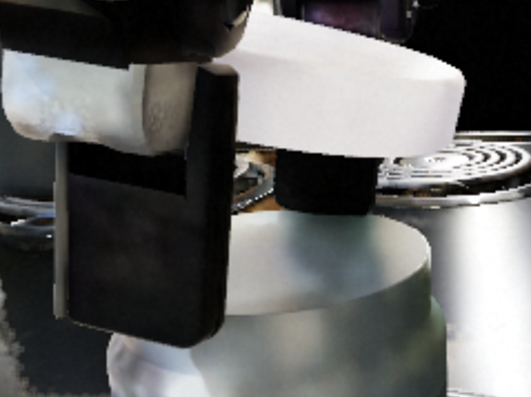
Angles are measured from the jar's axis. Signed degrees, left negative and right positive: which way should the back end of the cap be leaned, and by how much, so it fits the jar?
-14°
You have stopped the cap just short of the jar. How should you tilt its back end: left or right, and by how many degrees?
Left, 14°
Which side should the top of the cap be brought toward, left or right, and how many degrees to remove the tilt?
Left, 14°
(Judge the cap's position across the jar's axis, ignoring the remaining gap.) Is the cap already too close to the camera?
Yes
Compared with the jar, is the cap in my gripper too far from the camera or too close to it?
It's too close to the camera.
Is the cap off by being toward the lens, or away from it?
Toward the lens, 6.7 mm.
